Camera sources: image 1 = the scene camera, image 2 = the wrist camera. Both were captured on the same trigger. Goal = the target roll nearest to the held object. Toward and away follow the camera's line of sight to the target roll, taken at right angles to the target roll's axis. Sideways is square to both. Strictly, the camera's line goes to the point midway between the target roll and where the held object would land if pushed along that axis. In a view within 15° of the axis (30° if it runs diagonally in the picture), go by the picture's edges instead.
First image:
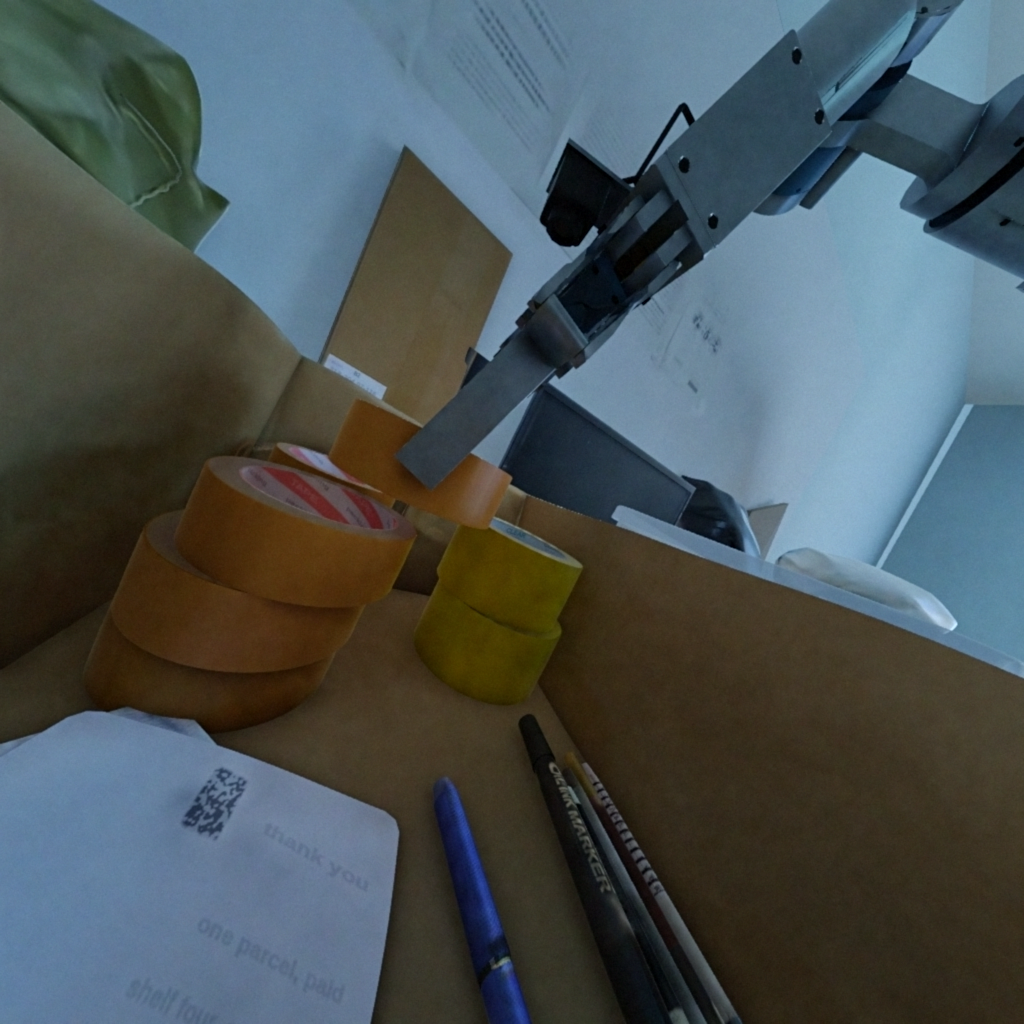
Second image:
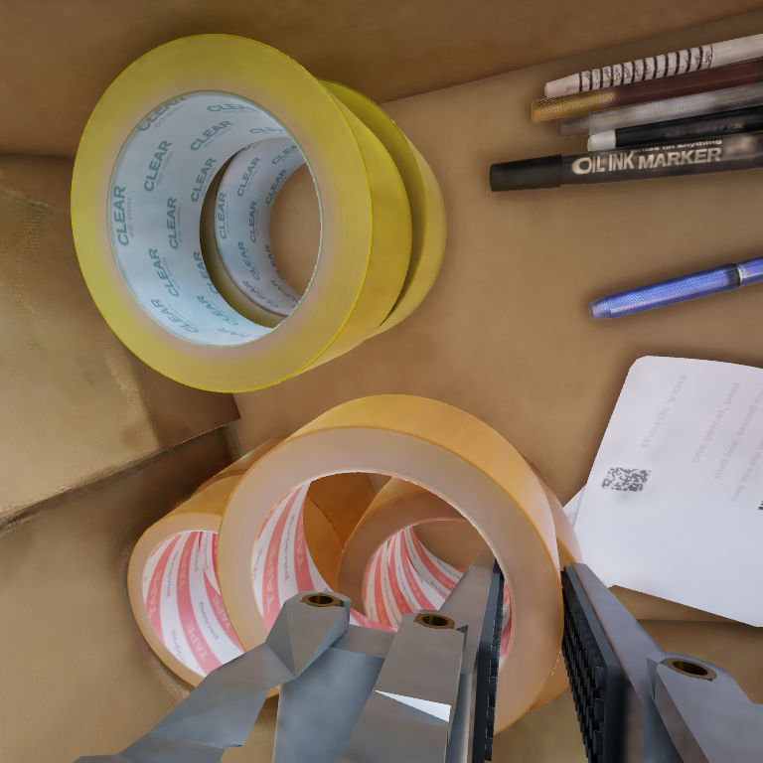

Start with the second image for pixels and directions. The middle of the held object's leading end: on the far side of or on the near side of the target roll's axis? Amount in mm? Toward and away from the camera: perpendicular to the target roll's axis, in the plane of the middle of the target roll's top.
near side, 34 mm
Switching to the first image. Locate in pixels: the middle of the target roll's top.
[328, 497]
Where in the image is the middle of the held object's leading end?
[414, 493]
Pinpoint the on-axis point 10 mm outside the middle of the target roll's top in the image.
[336, 481]
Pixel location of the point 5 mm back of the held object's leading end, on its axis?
[418, 486]
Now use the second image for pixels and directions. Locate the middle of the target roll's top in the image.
[456, 608]
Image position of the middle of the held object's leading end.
[402, 535]
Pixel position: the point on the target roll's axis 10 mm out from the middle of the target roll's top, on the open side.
[452, 626]
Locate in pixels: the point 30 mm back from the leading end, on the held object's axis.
[378, 586]
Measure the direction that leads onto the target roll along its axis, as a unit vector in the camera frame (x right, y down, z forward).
[0.26, -0.20, 0.94]
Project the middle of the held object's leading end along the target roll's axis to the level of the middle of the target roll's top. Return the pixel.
[413, 510]
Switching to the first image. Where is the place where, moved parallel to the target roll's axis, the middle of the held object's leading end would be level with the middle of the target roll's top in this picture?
[402, 520]
